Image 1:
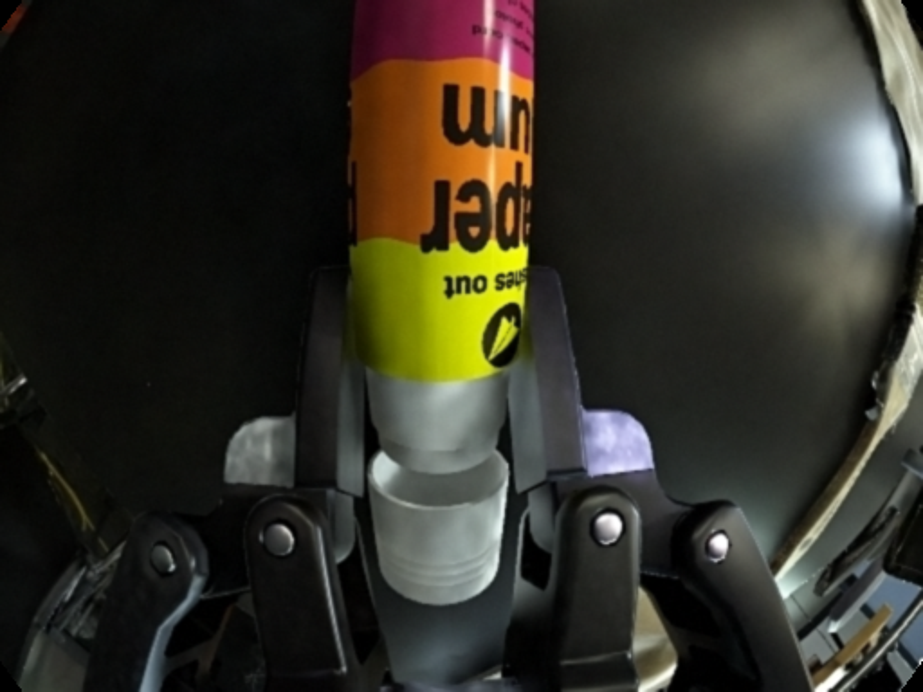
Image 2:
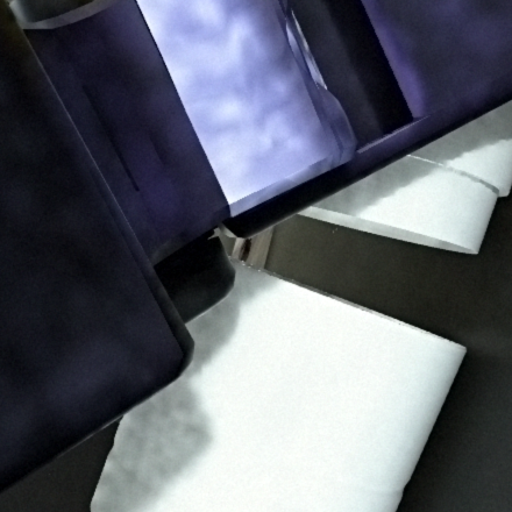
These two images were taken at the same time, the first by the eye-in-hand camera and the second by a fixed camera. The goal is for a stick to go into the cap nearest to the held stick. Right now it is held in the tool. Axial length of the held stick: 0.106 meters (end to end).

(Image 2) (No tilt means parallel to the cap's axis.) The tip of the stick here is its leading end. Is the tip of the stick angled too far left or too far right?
Too far right
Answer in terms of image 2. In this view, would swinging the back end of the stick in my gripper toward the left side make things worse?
Yes
